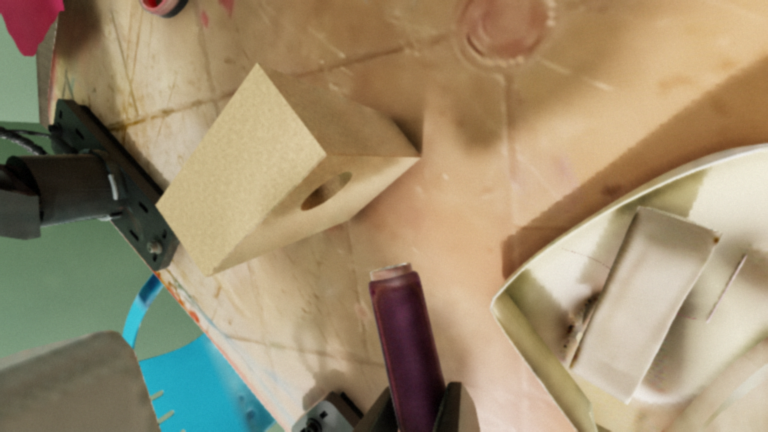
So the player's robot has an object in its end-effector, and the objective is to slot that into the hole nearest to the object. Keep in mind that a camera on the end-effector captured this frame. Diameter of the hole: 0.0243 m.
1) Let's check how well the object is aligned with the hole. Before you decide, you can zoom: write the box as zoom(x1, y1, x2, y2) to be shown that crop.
zoom(190, 32, 590, 432)
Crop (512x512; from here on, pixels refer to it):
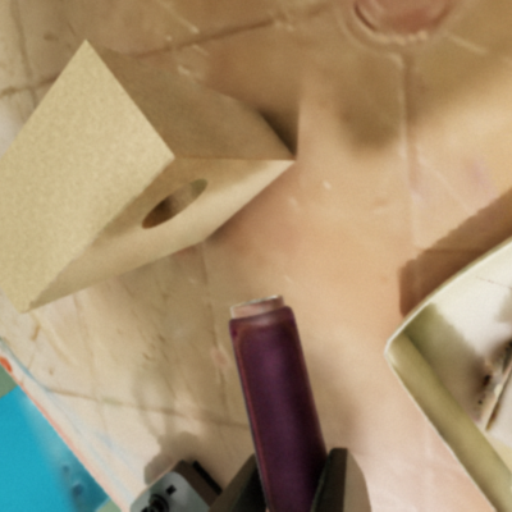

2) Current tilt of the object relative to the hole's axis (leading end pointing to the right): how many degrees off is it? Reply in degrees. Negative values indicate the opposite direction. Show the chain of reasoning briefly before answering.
Leading end at (256, 300)
50 mm back along its center line: (296, 474)
If it were straight, that would be at (362, 441)
The difference has a component of 73.1 px to the left
At about 3.55 px/mm, that's 73.1 / 3.55 = 20.6 mm
Its back end leans asin(20.6 / 50) = 24° that way, so its leading end points to the right
So: 24

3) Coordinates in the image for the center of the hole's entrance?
(175, 204)

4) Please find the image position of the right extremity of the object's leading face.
(282, 294)

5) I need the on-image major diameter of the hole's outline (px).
80 px

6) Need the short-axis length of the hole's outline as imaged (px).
20 px

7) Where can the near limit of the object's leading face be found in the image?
(258, 302)

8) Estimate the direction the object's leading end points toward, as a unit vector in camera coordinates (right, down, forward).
[-0.22, -0.97, 0.10]

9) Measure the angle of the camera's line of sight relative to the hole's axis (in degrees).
75 deg

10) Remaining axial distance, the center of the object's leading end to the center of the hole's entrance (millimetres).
38.0 mm

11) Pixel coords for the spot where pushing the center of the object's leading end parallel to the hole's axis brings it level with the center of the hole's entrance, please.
(181, 200)
